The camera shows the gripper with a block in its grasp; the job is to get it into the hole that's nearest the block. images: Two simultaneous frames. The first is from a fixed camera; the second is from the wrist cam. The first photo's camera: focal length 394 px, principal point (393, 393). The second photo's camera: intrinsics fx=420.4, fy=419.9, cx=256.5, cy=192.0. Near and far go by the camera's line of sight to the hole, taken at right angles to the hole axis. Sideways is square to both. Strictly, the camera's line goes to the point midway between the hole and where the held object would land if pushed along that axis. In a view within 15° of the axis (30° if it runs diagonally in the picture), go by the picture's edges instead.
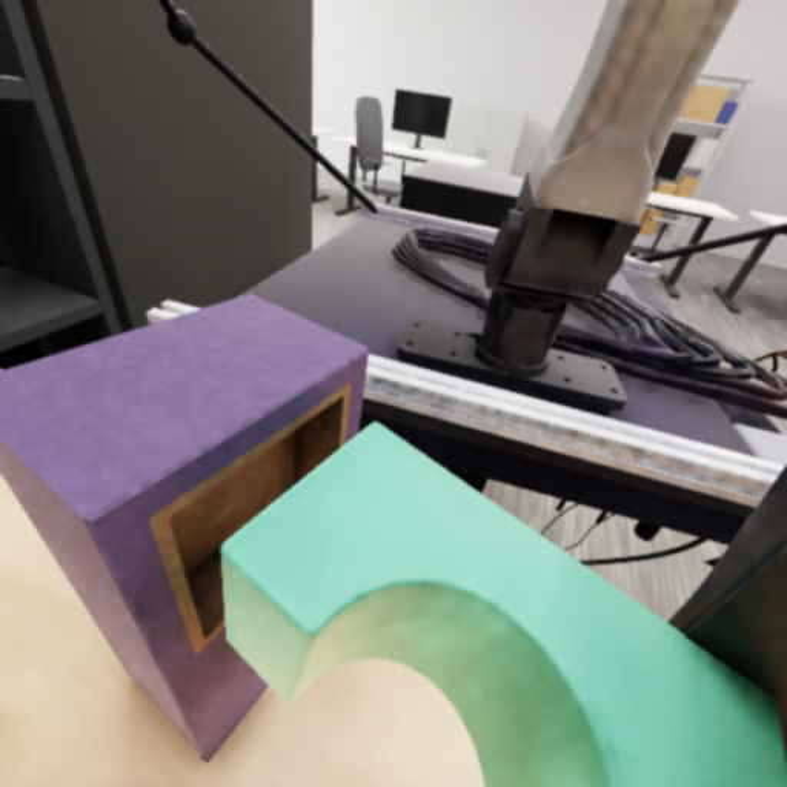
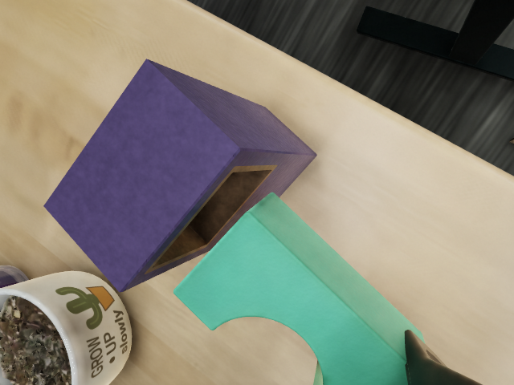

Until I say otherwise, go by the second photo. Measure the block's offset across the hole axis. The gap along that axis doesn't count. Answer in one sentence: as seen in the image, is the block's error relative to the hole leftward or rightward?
Its error is leftward.
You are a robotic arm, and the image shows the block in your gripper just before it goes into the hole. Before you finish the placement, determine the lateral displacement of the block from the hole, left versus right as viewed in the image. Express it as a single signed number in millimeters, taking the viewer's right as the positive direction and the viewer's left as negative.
-3.5 mm
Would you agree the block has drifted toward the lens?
Yes
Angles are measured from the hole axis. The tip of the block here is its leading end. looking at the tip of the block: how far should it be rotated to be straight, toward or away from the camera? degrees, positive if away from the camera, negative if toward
+7°
